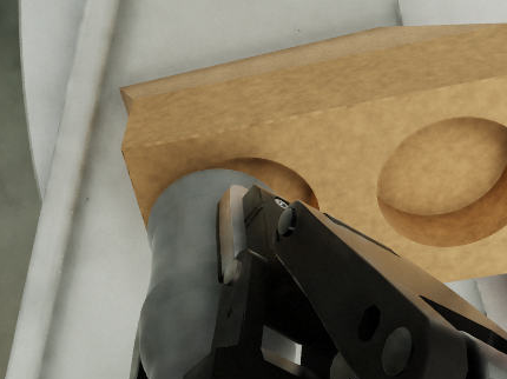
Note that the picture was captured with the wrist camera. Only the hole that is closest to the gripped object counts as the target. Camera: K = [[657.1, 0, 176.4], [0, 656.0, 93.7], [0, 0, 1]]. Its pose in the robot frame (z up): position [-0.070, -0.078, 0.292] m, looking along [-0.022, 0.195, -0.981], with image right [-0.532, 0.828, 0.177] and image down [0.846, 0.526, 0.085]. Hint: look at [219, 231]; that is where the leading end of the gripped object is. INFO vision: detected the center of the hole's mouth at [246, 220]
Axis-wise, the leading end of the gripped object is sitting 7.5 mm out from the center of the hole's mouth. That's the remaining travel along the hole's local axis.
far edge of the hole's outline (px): [249, 278]
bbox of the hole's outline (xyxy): [173, 157, 319, 278]
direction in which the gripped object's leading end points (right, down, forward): [0.07, -0.36, 0.93]
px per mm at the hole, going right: 3.2
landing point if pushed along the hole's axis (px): [218, 217]
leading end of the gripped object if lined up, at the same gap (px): [247, 235]
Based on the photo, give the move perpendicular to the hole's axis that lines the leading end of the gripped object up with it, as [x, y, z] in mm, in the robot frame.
[-3.6, 7.9, 1.5]
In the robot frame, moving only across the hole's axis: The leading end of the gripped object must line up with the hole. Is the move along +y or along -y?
+y
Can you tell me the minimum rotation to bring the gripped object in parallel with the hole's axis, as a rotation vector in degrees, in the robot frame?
[-3, 2, 1]
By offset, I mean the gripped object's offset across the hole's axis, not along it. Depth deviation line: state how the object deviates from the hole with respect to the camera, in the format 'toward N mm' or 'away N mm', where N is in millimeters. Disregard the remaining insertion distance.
toward 1.9 mm
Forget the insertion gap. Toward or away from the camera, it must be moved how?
Away from the camera
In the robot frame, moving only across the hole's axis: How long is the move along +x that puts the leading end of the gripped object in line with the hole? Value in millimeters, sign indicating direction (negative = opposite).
-3.6
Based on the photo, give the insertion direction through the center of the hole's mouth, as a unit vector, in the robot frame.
[-0.39, -0.01, -0.92]
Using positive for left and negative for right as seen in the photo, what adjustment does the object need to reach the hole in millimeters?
-8.7 mm
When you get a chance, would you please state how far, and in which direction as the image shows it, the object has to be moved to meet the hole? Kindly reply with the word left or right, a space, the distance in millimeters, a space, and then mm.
right 8.7 mm
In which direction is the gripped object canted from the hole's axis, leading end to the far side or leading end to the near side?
far side
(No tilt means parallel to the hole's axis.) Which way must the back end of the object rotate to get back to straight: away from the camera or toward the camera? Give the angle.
Away from the camera, 4°
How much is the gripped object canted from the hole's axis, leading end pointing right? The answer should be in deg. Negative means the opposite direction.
1
